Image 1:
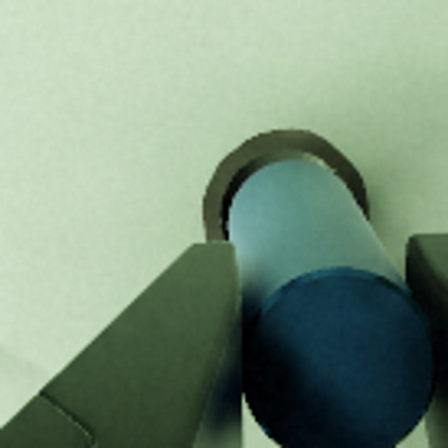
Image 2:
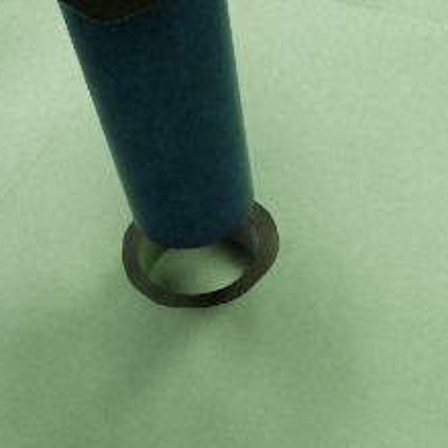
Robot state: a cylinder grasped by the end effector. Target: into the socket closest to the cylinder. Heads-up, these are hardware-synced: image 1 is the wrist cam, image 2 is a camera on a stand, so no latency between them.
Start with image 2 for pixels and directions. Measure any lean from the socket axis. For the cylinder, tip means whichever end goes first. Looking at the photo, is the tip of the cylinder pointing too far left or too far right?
It's pointing too far right.
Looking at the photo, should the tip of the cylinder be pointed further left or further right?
It should be pointed further left.
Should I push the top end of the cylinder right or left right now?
Right
